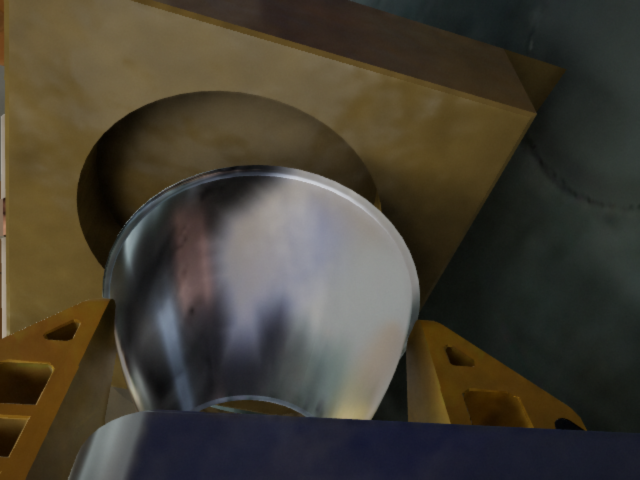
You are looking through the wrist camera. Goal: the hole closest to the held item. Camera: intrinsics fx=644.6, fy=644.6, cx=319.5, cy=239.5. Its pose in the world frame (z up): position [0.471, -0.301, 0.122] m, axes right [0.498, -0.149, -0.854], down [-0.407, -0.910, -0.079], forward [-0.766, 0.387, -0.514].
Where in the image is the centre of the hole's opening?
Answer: (231, 228)
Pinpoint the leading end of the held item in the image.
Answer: (263, 307)
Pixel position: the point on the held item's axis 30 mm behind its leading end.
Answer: (255, 397)
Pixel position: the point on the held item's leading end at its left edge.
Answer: (103, 289)
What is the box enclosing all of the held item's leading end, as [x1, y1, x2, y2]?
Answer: [103, 165, 418, 419]
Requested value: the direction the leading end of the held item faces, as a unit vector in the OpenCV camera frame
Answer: [-0.02, -0.51, 0.86]
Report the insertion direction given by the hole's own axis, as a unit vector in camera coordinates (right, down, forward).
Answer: [0.00, -0.65, 0.76]
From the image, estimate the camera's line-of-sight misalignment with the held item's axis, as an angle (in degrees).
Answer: 37.1°
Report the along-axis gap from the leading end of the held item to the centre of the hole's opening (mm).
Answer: 18 mm
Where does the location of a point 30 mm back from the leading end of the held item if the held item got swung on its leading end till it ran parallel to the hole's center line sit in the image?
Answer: (253, 413)
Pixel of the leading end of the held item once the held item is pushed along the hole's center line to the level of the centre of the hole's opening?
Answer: (267, 257)
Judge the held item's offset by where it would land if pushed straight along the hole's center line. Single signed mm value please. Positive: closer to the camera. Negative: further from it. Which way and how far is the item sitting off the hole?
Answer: -8
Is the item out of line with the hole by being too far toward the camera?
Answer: No
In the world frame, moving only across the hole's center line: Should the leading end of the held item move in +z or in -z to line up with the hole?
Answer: +z
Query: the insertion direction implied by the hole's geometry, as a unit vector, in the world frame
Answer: [-0.32, 0.88, -0.34]
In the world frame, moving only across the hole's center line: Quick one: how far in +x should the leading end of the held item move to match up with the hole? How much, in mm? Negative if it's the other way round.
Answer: +4
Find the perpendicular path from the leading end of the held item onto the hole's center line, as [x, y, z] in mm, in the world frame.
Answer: [3.7, 5.7, 11.3]
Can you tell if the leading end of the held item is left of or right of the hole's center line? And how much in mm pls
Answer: Right, 10 mm
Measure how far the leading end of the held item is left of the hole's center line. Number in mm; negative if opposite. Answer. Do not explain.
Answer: -10
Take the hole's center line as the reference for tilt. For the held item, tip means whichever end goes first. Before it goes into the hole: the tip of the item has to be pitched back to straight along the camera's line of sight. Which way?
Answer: Toward the lens
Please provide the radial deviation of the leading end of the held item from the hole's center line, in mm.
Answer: 13 mm
